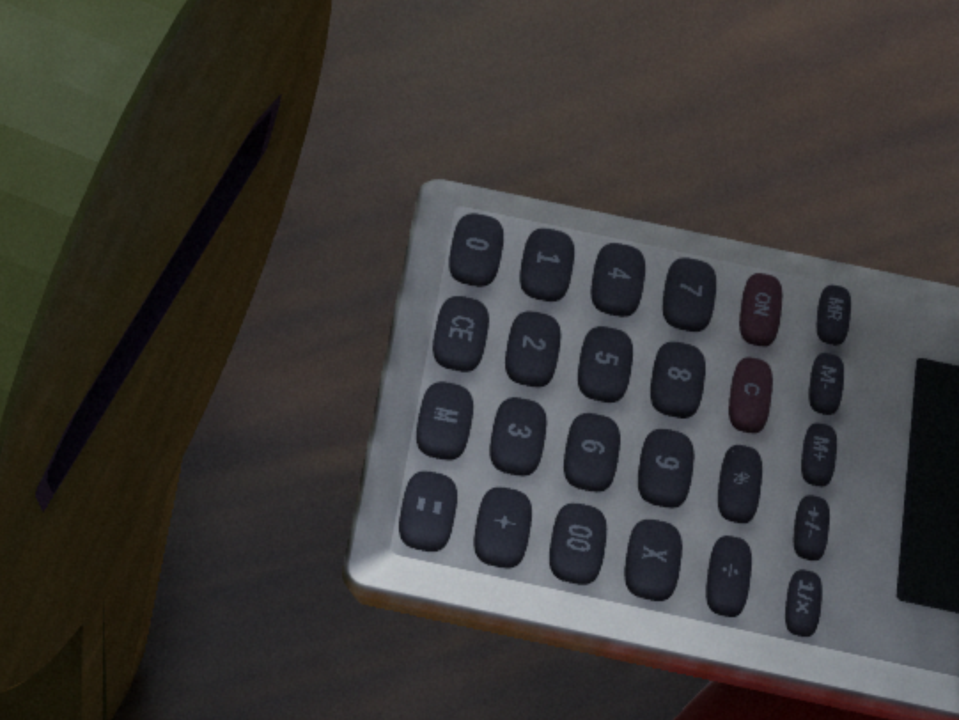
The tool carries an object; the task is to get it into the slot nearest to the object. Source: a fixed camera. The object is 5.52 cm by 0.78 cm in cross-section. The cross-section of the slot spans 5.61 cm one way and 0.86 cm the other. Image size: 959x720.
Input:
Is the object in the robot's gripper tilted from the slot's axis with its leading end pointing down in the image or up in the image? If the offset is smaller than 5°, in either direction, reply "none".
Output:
down

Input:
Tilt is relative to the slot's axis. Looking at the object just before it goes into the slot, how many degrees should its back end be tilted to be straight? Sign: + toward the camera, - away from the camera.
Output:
+10°
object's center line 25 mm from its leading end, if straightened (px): [604, 471]
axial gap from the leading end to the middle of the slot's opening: 25 mm
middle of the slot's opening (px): [163, 294]

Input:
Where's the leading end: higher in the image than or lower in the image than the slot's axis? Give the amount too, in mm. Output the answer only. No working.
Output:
0 mm
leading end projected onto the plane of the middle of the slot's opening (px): [163, 293]
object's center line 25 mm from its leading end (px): [617, 431]
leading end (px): [379, 380]
